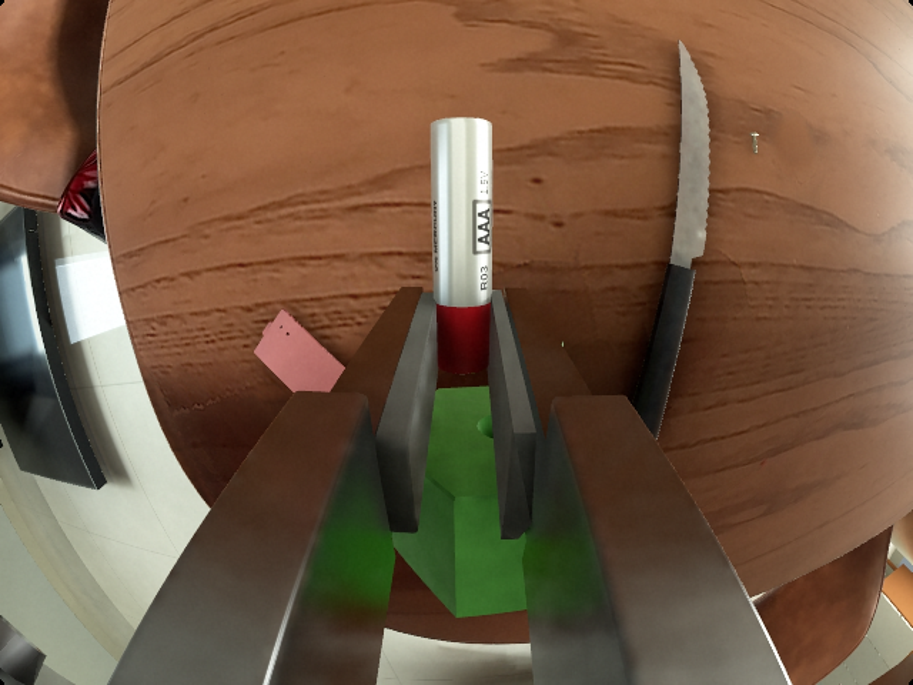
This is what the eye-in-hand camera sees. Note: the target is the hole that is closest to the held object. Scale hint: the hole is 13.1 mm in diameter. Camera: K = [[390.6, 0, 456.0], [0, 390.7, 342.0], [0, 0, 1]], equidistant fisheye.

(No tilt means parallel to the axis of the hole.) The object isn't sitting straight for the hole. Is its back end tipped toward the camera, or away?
Toward
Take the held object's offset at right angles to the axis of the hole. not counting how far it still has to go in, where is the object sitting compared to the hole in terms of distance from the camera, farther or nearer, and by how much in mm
nearer, 7.5 mm
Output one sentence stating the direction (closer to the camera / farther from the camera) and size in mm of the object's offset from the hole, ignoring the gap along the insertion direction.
The object is 7.5 mm closer to the camera.
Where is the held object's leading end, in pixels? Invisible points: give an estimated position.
(462, 368)
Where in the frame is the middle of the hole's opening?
(507, 425)
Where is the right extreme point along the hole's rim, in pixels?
(536, 425)
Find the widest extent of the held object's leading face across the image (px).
54
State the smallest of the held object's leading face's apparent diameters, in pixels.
22
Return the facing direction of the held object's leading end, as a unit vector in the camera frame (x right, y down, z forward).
[0.01, 0.94, 0.35]
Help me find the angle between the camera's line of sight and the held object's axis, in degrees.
66
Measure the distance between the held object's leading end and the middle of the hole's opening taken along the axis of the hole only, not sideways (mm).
15.9
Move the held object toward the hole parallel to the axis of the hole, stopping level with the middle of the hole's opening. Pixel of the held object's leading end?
(463, 442)
